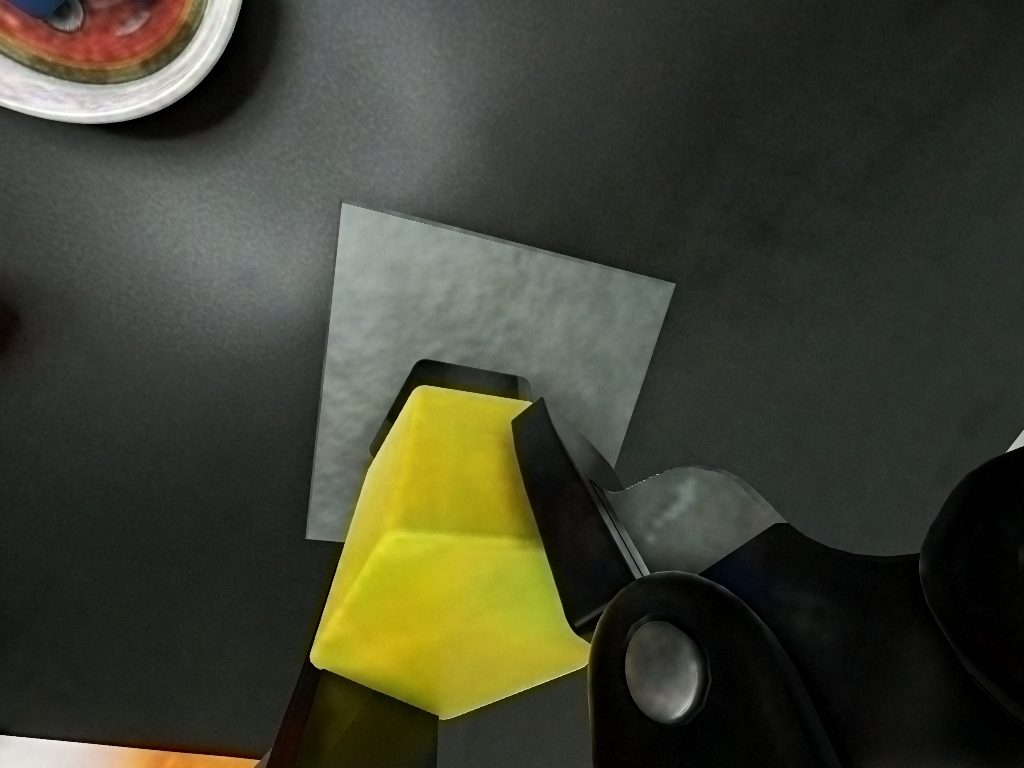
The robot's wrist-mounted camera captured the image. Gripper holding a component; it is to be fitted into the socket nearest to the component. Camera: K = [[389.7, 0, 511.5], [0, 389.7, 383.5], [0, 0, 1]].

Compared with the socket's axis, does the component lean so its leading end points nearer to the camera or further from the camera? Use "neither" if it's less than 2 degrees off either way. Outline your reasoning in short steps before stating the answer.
Leading end at (463, 460)
30 mm back along its center line: (467, 575)
If it were straight, that would be at (467, 555)
The difference has a component of 20.4 px further from the camera
At about 5.19 px/mm, that's 20.4 / 5.19 = 3.9 mm
Its back end leans asin(3.9 / 30) = 7° that way, so its leading end points nearer to the camera
Final answer: Nearer
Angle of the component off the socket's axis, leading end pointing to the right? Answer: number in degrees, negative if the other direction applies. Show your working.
Leading end at (463, 460)
30 mm back along its center line: (467, 575)
If it were straight, that would be at (467, 555)
The difference has a component of 1.7 px to the left
At about 6.48 px/mm, that's 1.7 / 6.48 = 0.3 mm
Its back end leans asin(0.3 / 30) = 1° that way, so its leading end points to the right
Final answer: 1
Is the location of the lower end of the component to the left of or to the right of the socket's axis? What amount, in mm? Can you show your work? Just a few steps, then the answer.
Leading end at (463, 460), socket at (460, 438)
Gap along the axis ≈ 12.2 mm
Pushed straight in, it lands at (461, 437)
Its miss has a component of 1.0 px to the right
Scale that way ≈ 3.94 px/mm
Offset = 1.0 / 3.94 = 0.3 mm
Final answer: 0.3 mm right
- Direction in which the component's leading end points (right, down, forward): [-0.13, -0.43, 0.89]
